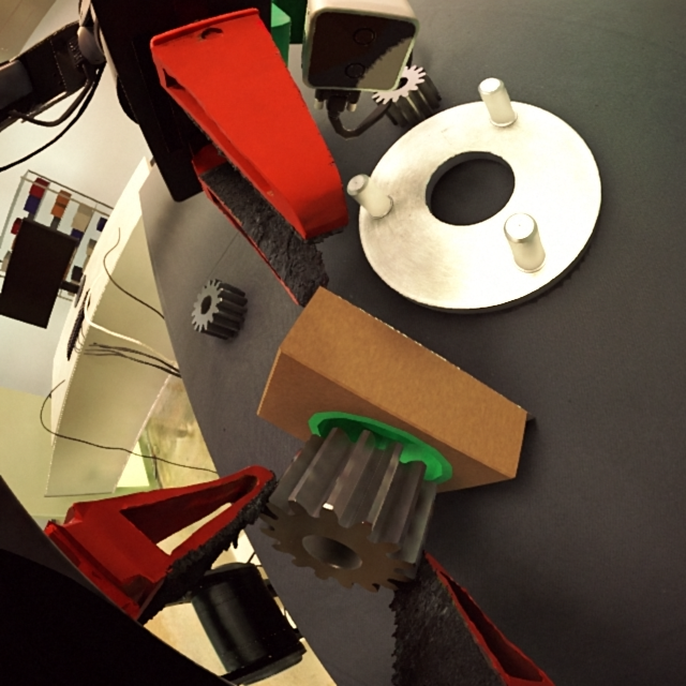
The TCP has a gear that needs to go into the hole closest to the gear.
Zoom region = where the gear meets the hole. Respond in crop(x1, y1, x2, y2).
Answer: crop(310, 370, 570, 630)
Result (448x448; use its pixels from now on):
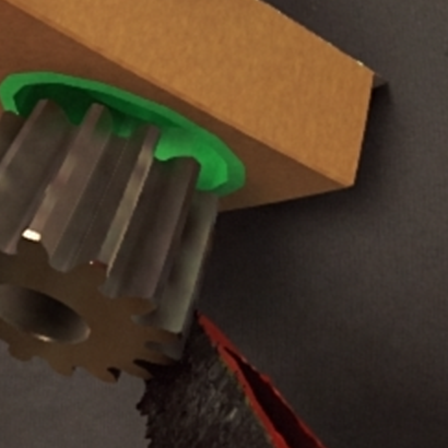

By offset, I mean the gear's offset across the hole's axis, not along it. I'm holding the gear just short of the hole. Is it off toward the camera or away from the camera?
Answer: It's off toward the camera.

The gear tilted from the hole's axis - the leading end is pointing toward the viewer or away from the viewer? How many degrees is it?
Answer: away, 23.6°

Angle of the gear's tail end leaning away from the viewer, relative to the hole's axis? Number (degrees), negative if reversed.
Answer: -23.6

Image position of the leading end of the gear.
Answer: (95, 193)

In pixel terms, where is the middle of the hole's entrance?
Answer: (117, 143)

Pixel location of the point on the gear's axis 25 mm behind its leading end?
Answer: (37, 314)

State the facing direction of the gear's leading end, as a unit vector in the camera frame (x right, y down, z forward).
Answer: [0.37, -0.45, 0.82]

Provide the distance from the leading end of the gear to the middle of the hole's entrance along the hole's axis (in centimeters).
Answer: 1.3 cm

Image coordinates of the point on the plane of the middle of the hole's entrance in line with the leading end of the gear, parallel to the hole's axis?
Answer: (123, 126)

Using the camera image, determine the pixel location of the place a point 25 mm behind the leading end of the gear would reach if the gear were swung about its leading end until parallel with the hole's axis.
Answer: (34, 328)

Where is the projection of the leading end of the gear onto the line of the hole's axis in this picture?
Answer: (91, 205)
